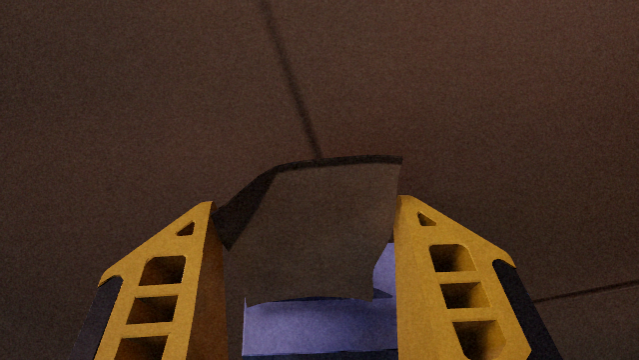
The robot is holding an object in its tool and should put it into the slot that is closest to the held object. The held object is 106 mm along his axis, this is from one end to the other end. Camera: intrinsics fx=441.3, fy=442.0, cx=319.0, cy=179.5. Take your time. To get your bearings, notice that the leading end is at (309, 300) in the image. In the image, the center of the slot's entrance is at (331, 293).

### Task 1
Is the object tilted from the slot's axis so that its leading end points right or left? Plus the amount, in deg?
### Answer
1 deg right

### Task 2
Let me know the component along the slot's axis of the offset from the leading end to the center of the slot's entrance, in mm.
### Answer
5.5

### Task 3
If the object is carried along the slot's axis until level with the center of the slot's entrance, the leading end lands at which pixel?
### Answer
(309, 304)

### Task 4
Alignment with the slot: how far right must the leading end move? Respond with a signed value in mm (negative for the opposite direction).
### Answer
9.8

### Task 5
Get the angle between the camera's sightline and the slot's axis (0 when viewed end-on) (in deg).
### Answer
21

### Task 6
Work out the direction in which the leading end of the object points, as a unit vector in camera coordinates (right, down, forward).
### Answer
[-0.03, 0.57, 0.82]

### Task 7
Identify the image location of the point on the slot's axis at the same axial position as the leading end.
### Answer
(332, 288)

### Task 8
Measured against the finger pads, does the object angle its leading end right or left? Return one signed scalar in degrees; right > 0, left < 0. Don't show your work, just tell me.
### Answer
-2

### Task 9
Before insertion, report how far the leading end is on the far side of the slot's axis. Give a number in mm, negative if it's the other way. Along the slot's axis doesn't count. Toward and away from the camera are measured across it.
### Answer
-6.9

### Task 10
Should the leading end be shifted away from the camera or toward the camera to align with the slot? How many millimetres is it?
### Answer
6.9 mm away

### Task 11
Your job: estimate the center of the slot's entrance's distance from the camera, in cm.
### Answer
21.7 cm

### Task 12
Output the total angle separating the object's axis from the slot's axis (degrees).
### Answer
1
